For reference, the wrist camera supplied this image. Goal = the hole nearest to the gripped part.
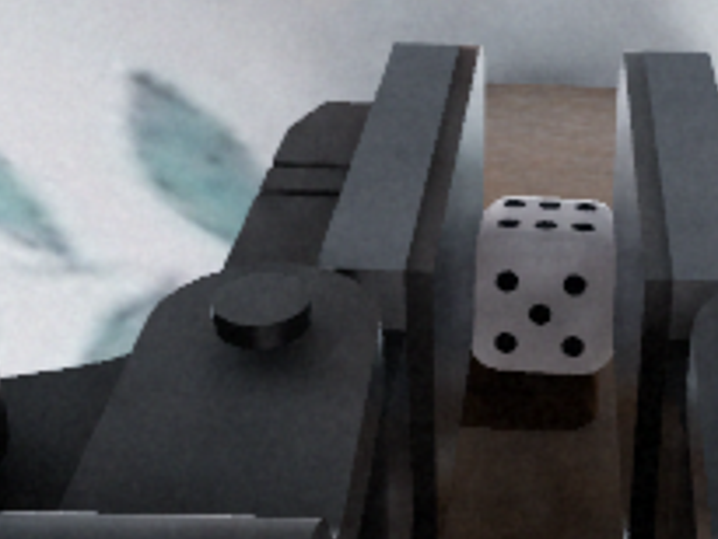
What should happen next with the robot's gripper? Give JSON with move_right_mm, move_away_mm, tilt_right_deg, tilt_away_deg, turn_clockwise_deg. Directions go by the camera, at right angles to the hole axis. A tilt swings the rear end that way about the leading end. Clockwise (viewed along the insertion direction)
{"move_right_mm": -2.5, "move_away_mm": -0.1, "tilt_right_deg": 0, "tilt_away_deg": -9, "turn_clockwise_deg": -3}

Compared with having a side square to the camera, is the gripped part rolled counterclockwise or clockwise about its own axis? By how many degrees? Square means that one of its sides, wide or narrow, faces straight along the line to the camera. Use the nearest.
3.9° clockwise

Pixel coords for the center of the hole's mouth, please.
(513, 376)

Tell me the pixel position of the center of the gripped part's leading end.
(544, 350)

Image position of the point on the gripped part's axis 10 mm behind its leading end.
(547, 240)

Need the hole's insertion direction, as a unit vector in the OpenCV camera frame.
[-0.03, 0.87, 0.50]

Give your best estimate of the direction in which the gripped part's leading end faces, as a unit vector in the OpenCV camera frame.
[-0.03, 0.93, 0.36]

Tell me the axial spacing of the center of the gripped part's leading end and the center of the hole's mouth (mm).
3

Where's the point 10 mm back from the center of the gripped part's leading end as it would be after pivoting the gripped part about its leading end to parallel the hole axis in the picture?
(547, 248)

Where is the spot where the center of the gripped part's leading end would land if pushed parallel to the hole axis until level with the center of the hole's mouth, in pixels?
(543, 376)
